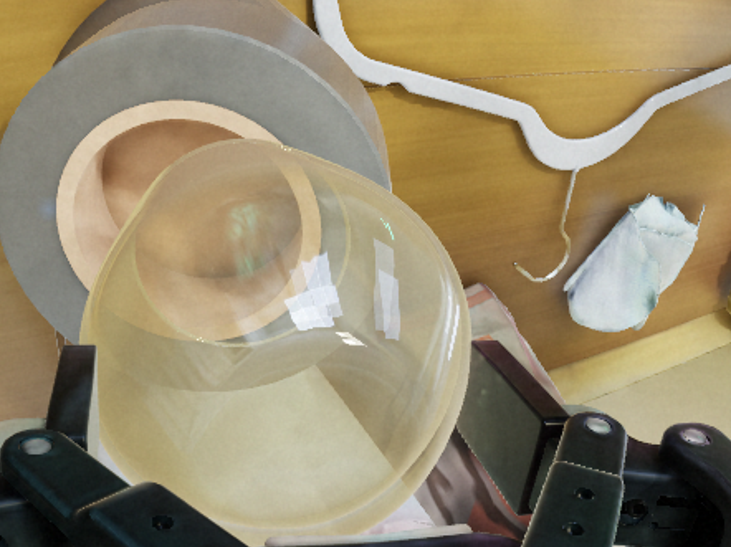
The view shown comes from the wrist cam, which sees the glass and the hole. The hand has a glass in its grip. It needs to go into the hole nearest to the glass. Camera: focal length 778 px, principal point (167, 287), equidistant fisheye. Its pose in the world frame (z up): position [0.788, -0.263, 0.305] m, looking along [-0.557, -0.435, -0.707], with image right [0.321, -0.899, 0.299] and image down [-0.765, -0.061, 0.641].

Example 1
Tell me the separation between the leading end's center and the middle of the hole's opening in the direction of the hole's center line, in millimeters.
34.7 mm
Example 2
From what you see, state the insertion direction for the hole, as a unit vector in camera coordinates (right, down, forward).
[0.21, -0.52, 0.83]
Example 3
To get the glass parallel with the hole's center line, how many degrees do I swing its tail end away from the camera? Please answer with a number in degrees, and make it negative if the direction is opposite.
12
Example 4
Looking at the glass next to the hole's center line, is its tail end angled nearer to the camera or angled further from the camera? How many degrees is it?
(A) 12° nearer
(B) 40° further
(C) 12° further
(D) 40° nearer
A
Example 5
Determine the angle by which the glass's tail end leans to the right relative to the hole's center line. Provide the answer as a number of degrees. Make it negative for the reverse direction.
11
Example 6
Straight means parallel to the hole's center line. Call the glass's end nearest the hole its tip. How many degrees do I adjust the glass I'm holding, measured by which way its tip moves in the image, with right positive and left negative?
11°
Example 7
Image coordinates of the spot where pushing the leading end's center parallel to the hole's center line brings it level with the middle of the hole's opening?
(254, 200)
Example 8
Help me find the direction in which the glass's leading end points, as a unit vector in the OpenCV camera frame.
[-0.03, -0.40, 0.92]
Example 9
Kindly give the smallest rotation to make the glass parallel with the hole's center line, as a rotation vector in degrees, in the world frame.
[-10, -11, 7]
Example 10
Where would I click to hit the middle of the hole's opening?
(184, 229)
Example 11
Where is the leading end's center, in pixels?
(241, 247)
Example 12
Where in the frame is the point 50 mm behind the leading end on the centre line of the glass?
(265, 317)
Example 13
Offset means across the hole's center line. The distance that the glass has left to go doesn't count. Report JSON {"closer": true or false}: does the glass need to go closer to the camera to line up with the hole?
{"closer": false}
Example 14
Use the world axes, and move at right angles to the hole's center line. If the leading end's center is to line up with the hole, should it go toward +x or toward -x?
-x
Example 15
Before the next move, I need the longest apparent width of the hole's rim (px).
233 px
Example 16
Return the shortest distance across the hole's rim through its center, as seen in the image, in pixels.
203 px
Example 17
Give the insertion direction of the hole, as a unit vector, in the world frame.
[0.00, -0.52, -0.86]
